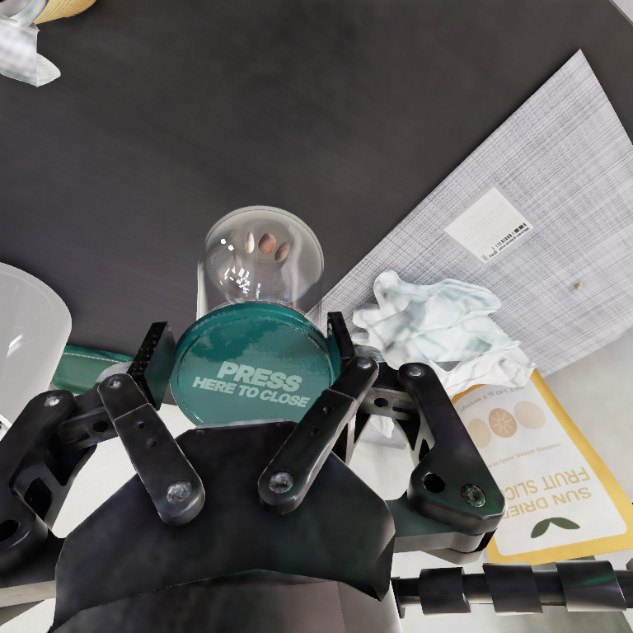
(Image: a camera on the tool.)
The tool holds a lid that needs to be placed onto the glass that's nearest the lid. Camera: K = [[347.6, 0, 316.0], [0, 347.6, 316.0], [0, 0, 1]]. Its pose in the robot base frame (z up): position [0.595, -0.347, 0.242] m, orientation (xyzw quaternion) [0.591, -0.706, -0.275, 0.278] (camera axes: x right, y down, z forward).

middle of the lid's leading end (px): [256, 376]

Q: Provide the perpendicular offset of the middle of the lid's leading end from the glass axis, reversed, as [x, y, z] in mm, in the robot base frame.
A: [-0.5, -0.4, 0.0]
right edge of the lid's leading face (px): [336, 379]

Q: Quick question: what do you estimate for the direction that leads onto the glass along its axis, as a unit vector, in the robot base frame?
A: [0.00, 0.00, -1.00]
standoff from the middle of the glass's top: 23.9 mm
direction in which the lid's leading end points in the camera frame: [-0.11, -0.45, 0.89]
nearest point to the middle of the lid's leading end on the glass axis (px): [257, 377]
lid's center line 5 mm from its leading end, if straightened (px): [255, 384]

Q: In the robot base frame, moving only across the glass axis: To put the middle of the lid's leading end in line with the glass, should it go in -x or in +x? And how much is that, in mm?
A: 0.5 mm -x

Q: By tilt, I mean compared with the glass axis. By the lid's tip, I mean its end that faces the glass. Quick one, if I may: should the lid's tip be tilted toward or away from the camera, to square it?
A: Toward
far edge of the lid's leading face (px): [252, 437]

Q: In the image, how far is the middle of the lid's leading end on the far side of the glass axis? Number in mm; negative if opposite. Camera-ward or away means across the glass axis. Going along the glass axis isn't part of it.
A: -0.4
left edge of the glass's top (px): [195, 339]
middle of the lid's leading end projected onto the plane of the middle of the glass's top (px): [258, 342]
